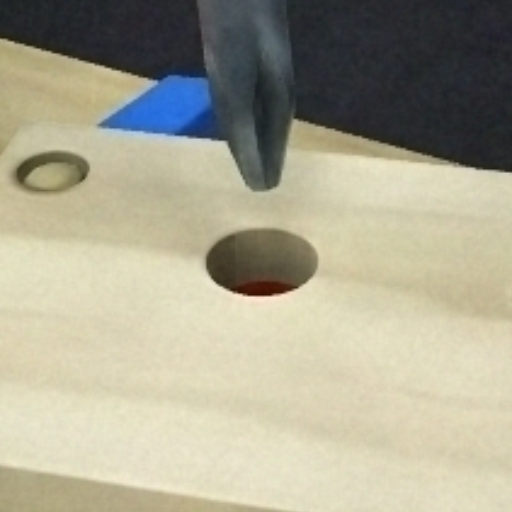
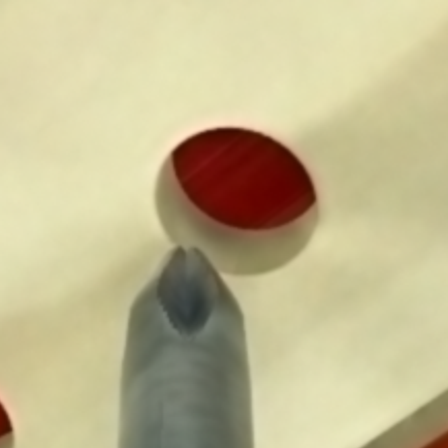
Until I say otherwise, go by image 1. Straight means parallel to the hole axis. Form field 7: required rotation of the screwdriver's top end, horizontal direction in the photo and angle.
Right, 4°

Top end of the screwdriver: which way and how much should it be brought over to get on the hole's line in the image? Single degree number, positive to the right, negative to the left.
4°

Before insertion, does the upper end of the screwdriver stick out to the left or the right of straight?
left

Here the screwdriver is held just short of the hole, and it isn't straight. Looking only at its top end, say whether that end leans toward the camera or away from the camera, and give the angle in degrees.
Away from the camera, 8°

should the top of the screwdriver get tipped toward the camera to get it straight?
yes

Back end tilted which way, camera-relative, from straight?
Away from the camera.

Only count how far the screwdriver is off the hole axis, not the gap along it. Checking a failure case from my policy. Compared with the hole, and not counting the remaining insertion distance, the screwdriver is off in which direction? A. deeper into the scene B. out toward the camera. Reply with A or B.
B
